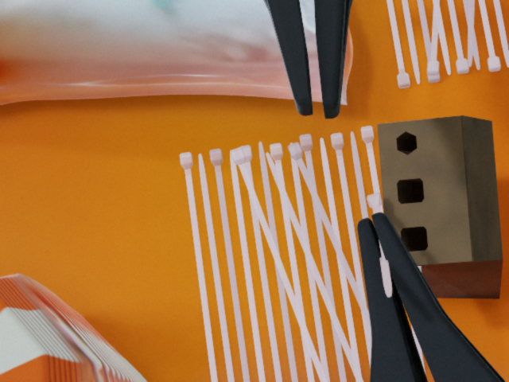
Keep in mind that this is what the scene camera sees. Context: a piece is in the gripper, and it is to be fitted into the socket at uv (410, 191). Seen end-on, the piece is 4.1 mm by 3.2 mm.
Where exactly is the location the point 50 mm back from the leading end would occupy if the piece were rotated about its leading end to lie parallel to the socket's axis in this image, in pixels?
(318, 196)

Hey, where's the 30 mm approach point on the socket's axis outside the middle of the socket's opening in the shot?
(380, 189)

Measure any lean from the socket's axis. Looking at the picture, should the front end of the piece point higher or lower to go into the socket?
lower

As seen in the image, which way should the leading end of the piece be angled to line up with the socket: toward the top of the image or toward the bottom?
bottom

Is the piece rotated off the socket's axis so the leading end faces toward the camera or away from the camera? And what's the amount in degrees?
away, 20 degrees

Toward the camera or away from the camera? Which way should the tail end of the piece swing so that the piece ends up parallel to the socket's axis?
away

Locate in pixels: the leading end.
(374, 198)

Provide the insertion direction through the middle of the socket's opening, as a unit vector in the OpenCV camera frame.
[0.36, 0.01, 0.93]

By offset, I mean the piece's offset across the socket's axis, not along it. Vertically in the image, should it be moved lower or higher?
Higher

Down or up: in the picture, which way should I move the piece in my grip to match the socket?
up

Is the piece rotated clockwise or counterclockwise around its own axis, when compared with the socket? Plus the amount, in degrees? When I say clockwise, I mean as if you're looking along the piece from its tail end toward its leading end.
counterclockwise, 10 degrees

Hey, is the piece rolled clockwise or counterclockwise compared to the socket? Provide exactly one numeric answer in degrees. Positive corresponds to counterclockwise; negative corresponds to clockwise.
10

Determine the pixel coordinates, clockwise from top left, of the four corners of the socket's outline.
(396, 180), (422, 178), (424, 201), (398, 204)

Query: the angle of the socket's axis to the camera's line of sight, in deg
17 degrees

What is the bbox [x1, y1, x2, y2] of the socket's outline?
[396, 178, 424, 204]

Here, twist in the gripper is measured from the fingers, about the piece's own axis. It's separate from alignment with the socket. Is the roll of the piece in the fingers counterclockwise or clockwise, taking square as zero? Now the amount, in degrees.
clockwise, 4 degrees

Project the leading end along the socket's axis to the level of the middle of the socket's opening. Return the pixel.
(379, 198)

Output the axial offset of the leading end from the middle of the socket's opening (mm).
4.7 mm

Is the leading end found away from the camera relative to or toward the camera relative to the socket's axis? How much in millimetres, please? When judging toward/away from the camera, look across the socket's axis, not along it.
away, 9.6 mm
